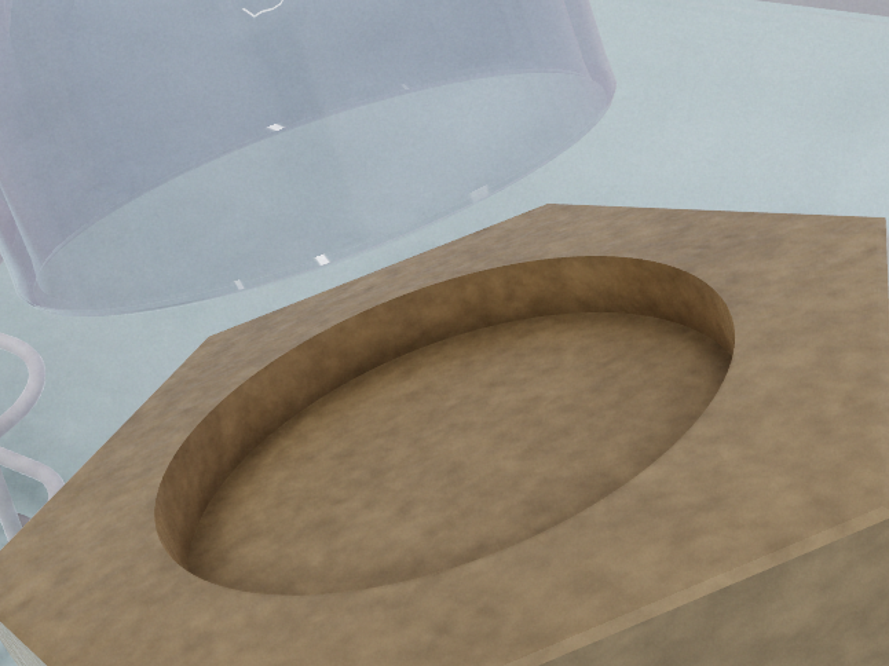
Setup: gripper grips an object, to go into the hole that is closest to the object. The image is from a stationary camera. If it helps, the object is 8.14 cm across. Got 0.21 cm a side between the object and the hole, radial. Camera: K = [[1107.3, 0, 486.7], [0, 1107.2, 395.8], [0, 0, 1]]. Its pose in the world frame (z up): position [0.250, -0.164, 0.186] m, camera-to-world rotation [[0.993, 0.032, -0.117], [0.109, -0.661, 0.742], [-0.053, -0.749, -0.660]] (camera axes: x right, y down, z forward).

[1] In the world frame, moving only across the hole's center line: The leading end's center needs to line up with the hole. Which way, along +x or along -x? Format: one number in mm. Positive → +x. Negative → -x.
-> 4.8

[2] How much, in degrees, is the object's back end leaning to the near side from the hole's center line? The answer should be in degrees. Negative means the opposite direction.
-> -1

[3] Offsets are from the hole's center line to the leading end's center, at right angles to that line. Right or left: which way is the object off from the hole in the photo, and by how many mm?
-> Left, 3.8 mm

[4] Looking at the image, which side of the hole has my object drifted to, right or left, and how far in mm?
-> Left, 3.8 mm

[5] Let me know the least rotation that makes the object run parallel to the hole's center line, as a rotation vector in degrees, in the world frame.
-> [1, -1, 1]

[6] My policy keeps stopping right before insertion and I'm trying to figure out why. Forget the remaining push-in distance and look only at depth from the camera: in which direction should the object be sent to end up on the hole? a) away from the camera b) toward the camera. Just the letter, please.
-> b

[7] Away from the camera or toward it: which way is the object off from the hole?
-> away

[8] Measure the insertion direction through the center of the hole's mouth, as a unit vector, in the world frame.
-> [0.28, -0.19, -0.94]

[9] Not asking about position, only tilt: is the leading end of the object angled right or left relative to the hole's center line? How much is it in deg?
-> Left, 1 degree

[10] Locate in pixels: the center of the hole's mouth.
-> (436,393)

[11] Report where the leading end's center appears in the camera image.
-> (320,179)

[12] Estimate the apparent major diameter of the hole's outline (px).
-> 614 px

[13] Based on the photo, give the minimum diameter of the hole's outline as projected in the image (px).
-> 274 px

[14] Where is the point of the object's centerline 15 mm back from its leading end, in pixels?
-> (278,68)

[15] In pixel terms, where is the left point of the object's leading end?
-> (27,283)

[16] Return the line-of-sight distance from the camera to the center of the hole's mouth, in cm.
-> 15.9 cm

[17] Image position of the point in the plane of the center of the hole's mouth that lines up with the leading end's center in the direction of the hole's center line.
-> (407,392)

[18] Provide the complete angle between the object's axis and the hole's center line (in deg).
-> 2 degrees
